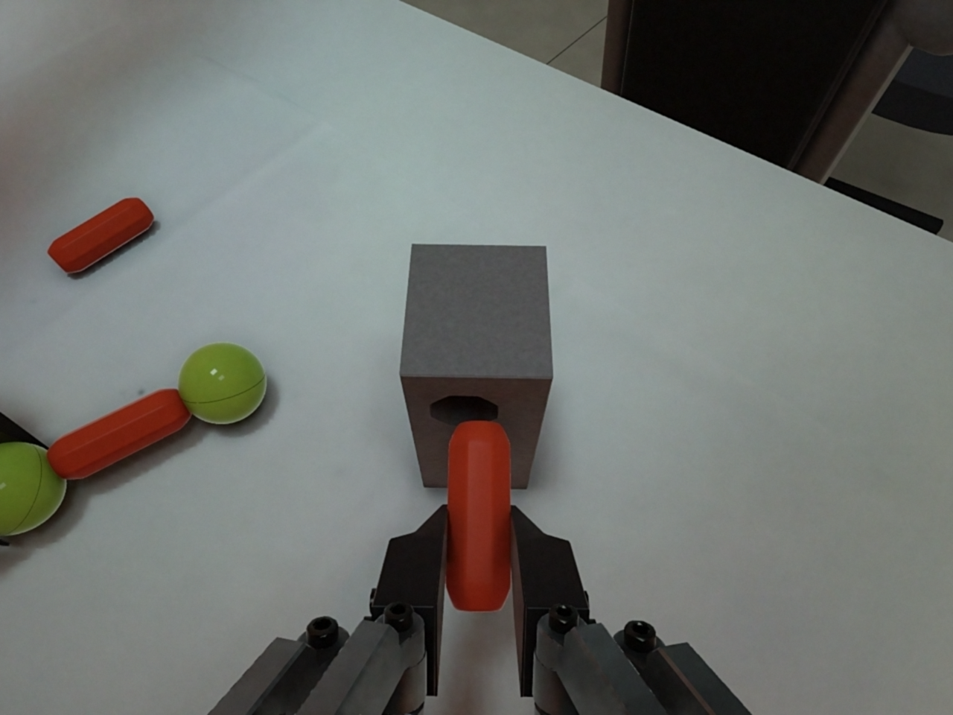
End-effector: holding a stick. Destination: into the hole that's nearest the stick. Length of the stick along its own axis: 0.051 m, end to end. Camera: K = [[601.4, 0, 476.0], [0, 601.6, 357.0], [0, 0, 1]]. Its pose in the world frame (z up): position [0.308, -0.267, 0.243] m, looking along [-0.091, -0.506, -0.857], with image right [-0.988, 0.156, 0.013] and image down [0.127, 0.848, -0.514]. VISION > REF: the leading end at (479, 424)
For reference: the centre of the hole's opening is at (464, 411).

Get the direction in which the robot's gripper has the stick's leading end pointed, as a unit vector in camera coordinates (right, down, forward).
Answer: [0.01, -0.95, 0.32]
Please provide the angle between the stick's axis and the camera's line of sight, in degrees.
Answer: 77.8 degrees
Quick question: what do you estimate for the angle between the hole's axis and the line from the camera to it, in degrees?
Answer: 64.2 degrees
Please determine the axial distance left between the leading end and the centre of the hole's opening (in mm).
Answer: 7.1 mm
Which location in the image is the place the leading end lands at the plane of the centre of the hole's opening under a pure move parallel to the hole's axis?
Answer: (480, 403)
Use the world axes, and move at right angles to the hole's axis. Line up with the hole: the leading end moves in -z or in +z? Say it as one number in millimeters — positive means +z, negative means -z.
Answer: -6.0
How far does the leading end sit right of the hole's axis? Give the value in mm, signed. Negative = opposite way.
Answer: 4.8
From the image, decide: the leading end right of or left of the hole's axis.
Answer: right
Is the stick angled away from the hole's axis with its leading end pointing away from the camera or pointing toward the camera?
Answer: toward
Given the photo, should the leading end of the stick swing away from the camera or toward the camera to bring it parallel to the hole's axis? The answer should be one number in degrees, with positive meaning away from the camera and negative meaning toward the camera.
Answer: 12.4
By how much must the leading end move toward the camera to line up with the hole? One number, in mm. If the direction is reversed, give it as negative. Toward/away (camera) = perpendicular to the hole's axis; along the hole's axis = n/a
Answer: -6.1
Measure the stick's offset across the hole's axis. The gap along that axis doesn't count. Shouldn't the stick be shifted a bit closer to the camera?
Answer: No
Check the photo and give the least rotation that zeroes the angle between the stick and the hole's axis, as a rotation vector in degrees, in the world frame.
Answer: [12, -2, 0]
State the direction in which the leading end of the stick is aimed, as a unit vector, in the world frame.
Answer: [-0.16, -0.96, 0.22]
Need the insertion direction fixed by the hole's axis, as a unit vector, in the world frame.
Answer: [-0.17, -0.98, 0.00]
